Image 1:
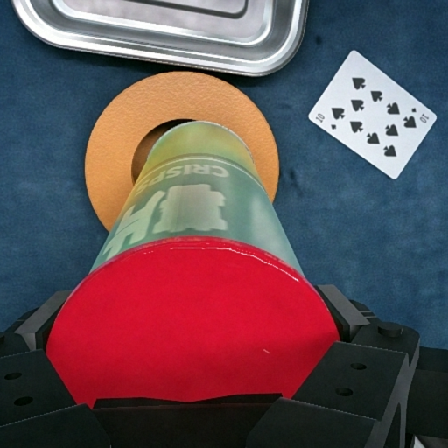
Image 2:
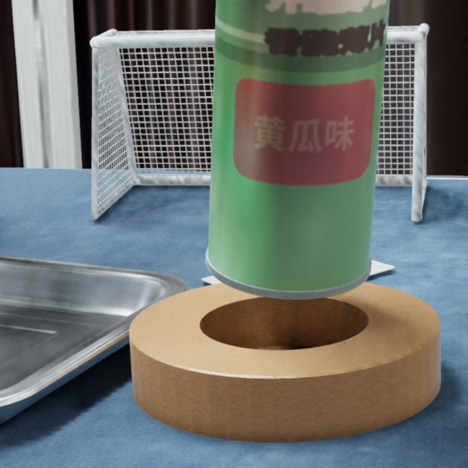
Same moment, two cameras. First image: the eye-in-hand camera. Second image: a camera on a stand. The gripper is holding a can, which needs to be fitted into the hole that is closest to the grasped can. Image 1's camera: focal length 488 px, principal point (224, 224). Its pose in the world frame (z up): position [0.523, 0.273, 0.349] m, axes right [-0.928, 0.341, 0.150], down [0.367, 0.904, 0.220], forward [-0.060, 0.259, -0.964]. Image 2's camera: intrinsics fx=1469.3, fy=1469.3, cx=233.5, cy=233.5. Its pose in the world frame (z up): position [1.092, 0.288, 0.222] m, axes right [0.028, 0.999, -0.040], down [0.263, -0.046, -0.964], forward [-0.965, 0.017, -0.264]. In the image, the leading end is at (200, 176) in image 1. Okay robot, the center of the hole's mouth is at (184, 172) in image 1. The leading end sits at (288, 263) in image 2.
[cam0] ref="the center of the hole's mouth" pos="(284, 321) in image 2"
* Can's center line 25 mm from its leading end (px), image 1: (200, 187)
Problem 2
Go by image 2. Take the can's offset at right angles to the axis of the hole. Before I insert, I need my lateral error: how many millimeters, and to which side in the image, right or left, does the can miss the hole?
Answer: 2 mm, right
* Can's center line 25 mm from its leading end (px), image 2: (291, 208)
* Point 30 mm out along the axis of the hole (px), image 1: (188, 178)
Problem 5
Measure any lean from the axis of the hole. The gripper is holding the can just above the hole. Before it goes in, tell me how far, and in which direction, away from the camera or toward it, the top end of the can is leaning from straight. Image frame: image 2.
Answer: 8 degrees, toward the camera
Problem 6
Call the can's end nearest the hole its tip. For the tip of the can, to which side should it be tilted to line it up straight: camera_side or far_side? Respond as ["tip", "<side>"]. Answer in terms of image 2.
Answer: ["tip", "camera_side"]
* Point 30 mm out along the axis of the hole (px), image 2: (281, 251)
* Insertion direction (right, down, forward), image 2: [0.04, 0.96, 0.26]
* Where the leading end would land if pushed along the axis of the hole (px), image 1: (196, 172)
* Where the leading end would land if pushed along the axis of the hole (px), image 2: (289, 315)
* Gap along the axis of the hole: 23 mm
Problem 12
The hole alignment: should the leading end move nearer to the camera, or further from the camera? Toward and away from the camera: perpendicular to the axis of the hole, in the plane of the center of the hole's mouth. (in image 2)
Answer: Nearer
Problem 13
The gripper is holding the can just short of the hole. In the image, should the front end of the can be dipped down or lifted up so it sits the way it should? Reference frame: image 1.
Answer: down
